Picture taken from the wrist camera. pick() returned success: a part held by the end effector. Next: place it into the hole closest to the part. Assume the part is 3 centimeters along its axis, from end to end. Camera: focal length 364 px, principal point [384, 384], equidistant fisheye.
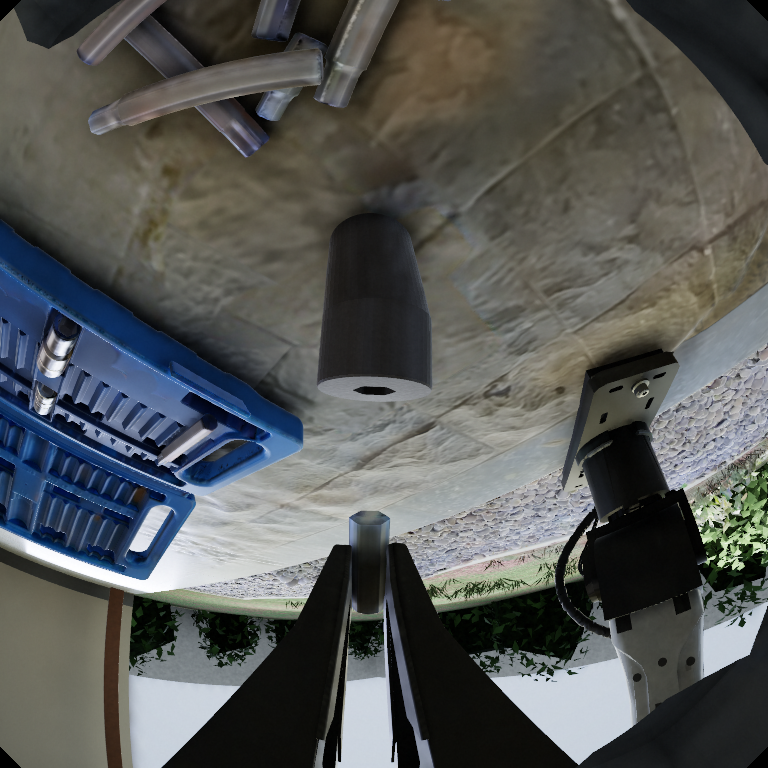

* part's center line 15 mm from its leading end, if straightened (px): [368, 568]
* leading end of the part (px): [369, 516]
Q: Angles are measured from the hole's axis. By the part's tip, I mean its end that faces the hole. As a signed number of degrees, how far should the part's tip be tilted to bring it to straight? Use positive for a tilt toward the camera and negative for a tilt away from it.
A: -14°
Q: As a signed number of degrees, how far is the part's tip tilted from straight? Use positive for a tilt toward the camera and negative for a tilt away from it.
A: +14°
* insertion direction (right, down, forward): [0.03, -0.97, 0.23]
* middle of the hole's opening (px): [374, 390]
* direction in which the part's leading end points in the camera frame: [0.03, -1.00, 0.00]
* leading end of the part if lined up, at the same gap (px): [370, 515]
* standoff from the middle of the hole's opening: 34.8 mm
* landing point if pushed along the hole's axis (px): [373, 389]
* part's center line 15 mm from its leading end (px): [368, 564]
